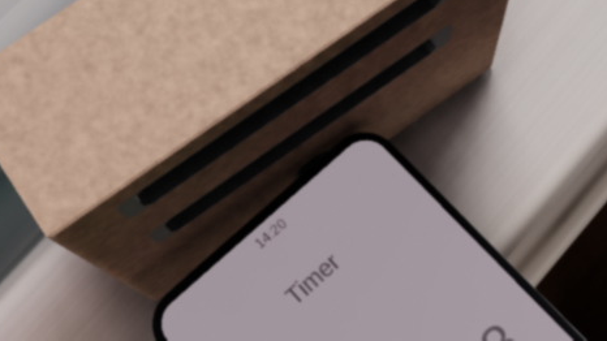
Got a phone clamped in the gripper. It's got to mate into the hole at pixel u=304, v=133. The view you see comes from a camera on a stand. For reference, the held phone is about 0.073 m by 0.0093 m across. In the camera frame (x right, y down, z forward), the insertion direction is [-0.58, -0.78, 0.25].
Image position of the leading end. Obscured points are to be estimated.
(255, 219)

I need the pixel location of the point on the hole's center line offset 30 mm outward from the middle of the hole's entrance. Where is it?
(382, 239)

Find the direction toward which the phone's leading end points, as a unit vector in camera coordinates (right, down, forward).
[-0.67, -0.70, 0.26]

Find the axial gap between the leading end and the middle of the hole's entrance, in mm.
4.8

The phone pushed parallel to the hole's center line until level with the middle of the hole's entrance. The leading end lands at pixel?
(244, 203)

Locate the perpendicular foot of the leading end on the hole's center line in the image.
(316, 150)

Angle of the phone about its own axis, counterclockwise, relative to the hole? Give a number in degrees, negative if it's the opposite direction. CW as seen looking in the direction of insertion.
-2

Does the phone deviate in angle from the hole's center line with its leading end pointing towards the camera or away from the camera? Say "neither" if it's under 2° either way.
neither

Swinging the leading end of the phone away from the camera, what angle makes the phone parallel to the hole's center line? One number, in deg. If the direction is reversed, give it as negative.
-1

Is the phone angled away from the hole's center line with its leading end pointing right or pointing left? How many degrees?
7° left

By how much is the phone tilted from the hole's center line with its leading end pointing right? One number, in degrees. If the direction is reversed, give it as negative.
-7

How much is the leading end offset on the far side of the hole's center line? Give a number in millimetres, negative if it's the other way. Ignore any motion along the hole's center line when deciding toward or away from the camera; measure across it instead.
19.1

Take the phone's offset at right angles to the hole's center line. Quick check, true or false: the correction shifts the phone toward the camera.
True

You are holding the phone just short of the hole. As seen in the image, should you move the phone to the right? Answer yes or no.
Yes

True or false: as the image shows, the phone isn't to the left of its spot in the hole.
False
